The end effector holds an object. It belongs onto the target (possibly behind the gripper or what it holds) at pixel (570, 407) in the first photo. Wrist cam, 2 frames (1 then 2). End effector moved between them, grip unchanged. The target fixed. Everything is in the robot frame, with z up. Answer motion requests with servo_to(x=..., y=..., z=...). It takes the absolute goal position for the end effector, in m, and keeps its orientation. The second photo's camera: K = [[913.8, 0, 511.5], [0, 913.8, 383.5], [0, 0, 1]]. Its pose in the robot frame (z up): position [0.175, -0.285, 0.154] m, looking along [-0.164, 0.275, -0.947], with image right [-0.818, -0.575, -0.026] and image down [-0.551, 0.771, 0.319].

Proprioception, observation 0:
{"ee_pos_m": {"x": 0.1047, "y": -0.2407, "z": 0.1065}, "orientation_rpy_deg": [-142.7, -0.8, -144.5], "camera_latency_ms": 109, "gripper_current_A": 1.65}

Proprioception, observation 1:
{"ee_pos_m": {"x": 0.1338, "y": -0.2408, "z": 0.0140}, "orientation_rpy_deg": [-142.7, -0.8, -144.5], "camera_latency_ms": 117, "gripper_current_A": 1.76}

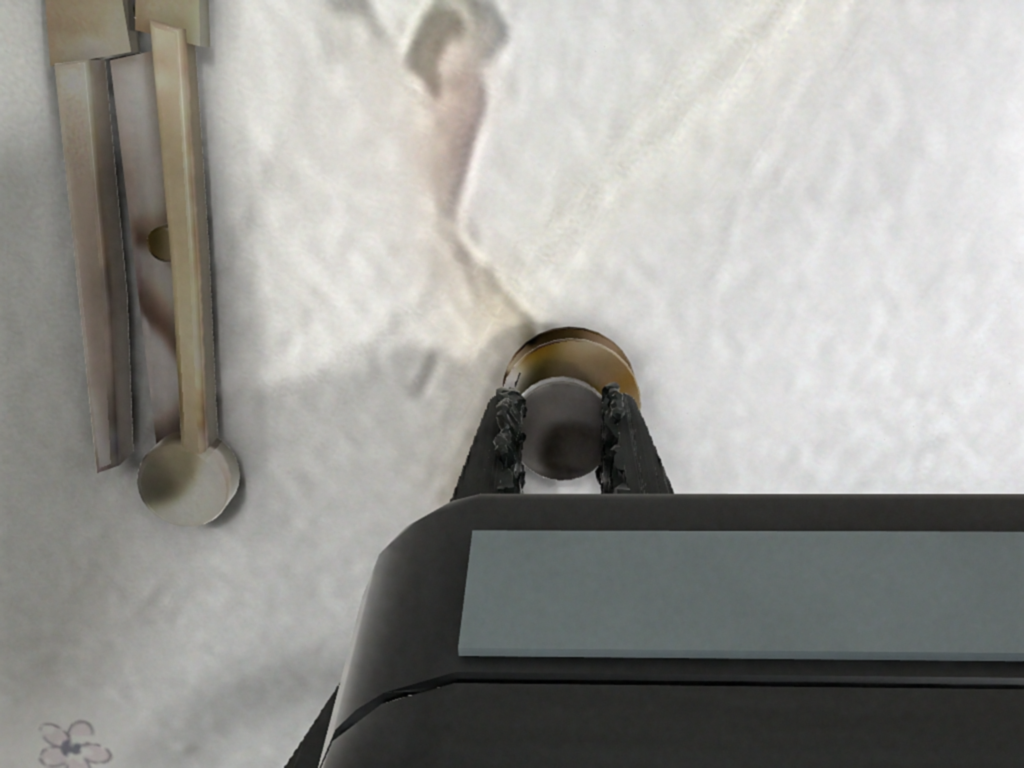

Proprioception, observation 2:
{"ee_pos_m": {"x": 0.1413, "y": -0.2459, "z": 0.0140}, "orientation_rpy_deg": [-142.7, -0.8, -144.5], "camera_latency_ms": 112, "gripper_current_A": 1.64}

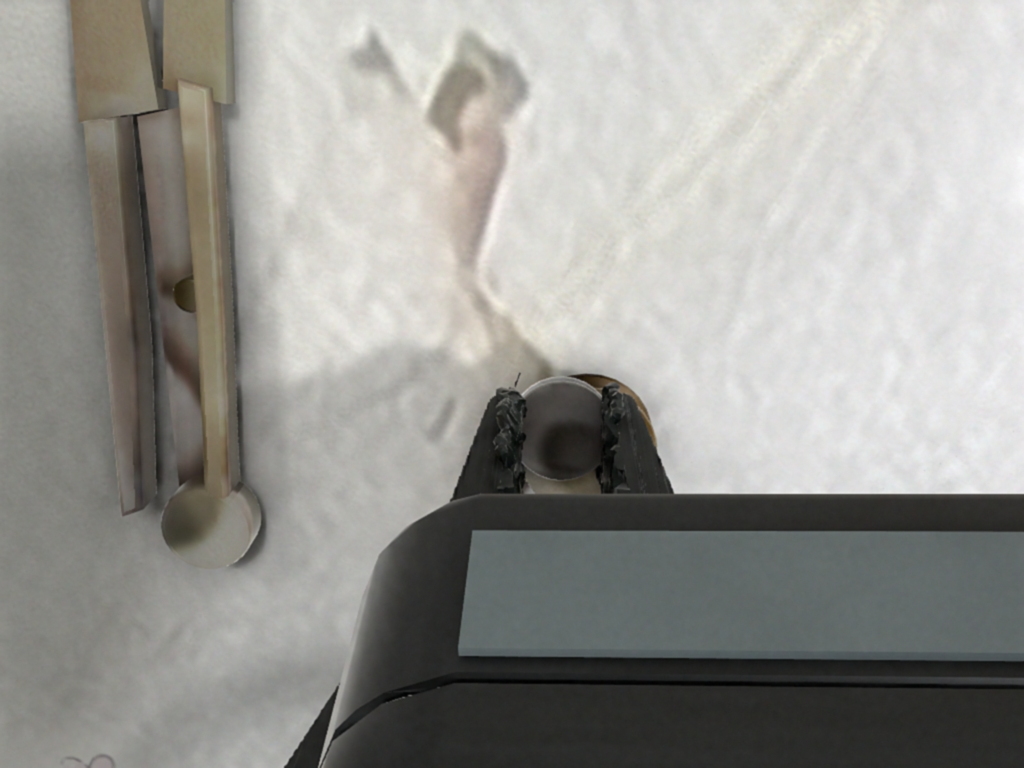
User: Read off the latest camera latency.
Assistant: 112 ms
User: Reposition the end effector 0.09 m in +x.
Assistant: servo_to(x=0.2313, y=-0.2459, z=0.0140)
